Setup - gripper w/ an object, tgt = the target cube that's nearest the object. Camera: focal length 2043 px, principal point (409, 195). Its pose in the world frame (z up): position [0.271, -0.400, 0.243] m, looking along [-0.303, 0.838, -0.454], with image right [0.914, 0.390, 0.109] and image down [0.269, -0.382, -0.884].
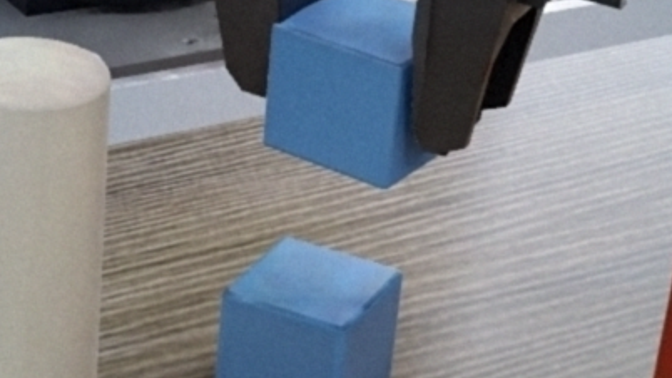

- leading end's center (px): (362, 144)
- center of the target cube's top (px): (314, 280)
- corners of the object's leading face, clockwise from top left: (260, 145), (342, 98), (462, 142), (384, 193)
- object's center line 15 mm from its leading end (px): (369, 76)
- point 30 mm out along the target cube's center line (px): (327, 153)
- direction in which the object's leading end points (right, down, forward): [-0.11, 0.88, 0.47]
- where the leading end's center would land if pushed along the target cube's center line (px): (346, 289)
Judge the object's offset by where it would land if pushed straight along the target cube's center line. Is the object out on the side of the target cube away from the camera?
No
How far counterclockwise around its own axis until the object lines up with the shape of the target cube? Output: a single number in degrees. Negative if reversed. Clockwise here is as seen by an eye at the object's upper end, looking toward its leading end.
8
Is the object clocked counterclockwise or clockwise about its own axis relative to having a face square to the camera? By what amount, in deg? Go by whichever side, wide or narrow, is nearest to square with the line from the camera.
30° clockwise
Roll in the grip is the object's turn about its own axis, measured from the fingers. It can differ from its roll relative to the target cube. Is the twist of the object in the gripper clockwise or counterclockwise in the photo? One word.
clockwise
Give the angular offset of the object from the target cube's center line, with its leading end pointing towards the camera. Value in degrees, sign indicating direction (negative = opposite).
-1
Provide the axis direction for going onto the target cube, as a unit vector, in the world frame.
[0.00, 0.00, -1.00]
